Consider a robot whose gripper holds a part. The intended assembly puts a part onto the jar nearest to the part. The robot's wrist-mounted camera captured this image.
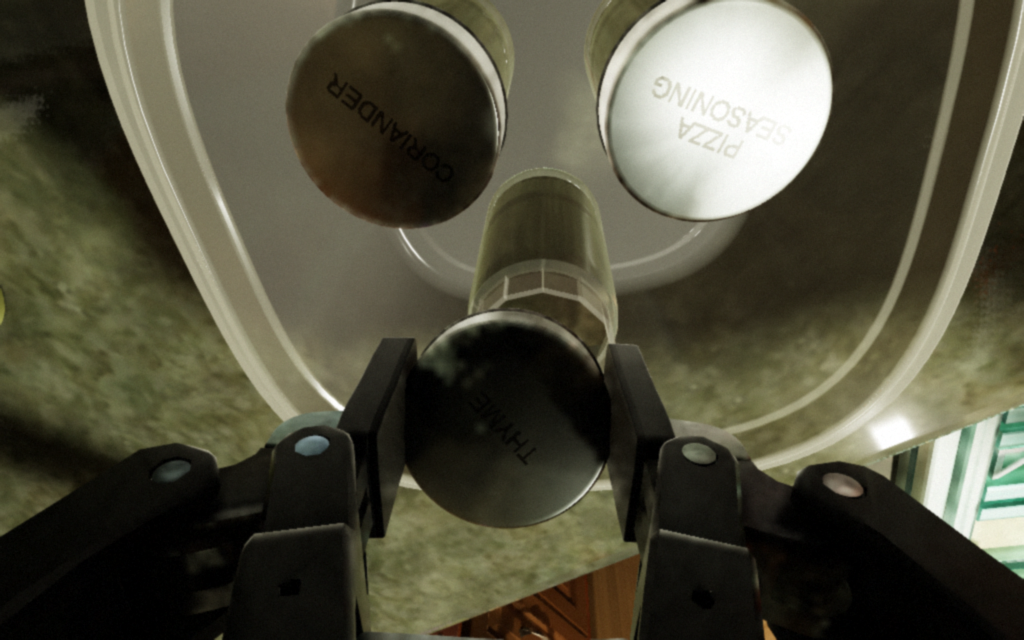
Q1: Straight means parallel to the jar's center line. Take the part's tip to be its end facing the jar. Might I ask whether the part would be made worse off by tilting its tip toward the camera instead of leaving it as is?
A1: No
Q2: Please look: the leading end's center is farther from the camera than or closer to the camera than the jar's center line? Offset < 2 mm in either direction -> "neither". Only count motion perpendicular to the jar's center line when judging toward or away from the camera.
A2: neither
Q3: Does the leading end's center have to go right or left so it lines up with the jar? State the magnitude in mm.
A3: 8 mm right
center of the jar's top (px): (541, 352)
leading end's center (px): (507, 407)
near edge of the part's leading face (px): (511, 307)
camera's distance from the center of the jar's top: 15.1 cm
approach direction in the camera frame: [0.05, -0.55, 0.84]
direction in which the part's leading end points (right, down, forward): [0.04, -0.14, 0.99]
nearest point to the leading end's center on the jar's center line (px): (541, 411)
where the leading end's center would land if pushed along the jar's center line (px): (512, 347)
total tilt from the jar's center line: 24.9°
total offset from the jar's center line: 8 mm
